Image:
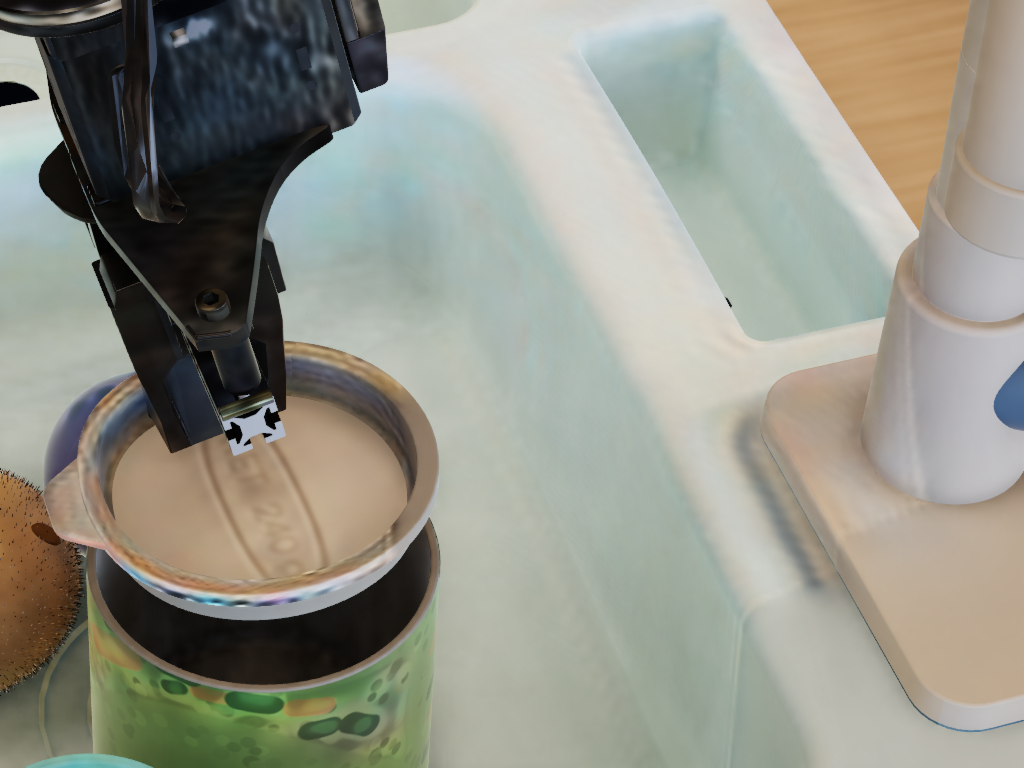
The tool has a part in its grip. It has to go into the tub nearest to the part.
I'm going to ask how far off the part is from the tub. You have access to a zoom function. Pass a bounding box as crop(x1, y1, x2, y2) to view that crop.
crop(70, 188, 650, 768)
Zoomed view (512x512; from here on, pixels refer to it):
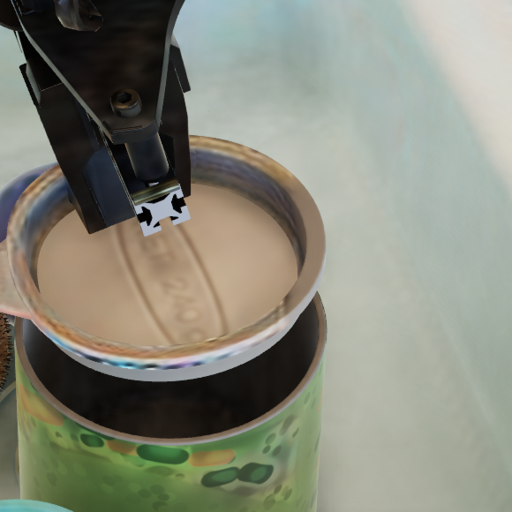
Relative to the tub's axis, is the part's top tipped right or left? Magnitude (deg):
4.1° left
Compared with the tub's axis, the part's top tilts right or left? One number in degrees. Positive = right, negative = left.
-4.1
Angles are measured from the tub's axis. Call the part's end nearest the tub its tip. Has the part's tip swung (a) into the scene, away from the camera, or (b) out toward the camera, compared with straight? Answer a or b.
b
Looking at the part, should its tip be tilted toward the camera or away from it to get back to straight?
away
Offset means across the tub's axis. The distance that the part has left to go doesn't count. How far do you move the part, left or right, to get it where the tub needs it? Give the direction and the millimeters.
1.3 mm right
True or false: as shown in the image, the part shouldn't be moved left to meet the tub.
True
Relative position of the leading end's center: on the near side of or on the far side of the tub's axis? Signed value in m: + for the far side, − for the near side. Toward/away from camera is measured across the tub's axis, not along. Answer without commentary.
+0.0002
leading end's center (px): [165, 279]
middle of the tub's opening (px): [171, 326]
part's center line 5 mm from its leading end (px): [164, 260]
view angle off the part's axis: 46.2°
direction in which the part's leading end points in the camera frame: [0.01, 0.74, 0.67]
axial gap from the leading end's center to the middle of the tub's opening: 0.0136 m
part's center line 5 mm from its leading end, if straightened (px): [165, 261]
